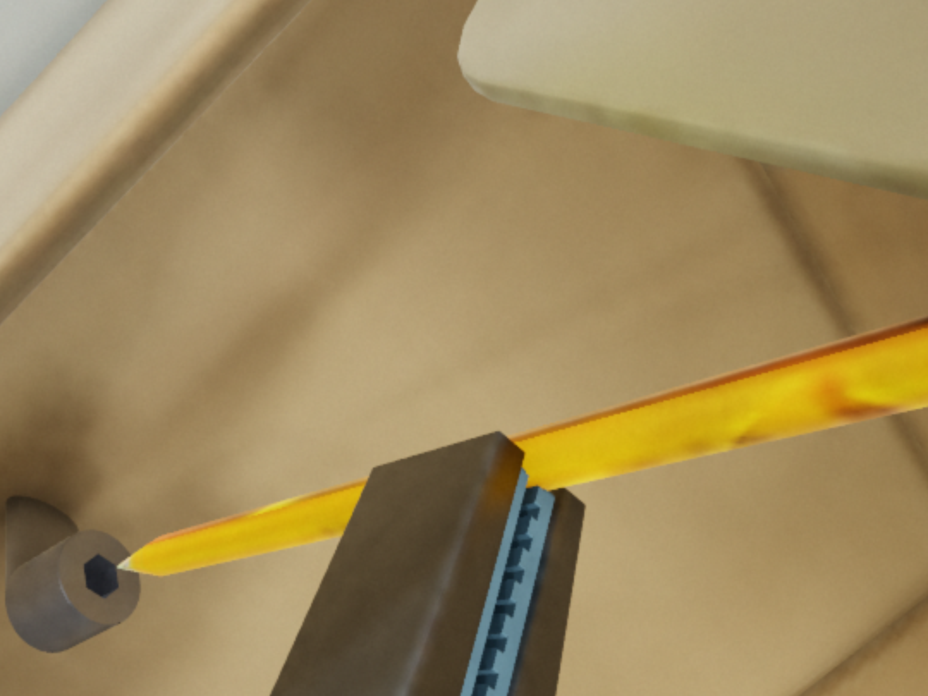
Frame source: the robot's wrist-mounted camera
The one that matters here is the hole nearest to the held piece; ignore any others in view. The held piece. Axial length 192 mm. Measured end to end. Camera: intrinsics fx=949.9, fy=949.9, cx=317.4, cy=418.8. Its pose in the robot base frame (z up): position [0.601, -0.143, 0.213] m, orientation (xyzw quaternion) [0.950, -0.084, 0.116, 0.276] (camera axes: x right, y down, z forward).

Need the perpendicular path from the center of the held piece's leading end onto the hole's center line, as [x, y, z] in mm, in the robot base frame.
[0.1, -0.1, -0.1]
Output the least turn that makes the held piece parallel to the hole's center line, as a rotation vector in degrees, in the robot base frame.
[-9, 16, -6]
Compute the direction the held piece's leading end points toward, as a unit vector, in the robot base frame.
[-0.50, -0.55, -0.67]
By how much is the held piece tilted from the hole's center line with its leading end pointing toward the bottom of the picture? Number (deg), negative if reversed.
-6.5
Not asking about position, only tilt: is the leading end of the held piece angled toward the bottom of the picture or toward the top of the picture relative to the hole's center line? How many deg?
6.5 deg up
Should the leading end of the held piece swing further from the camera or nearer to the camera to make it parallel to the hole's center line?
nearer
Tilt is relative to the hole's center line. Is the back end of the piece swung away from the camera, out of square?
No
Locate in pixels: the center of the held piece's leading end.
[118, 566]
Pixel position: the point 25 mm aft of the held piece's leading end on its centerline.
[174, 552]
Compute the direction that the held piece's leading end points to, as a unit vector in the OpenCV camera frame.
[-0.60, 0.23, 0.76]
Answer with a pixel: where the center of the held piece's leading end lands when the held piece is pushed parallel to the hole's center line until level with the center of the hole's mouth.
[100, 576]
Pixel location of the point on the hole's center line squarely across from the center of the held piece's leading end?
[118, 566]
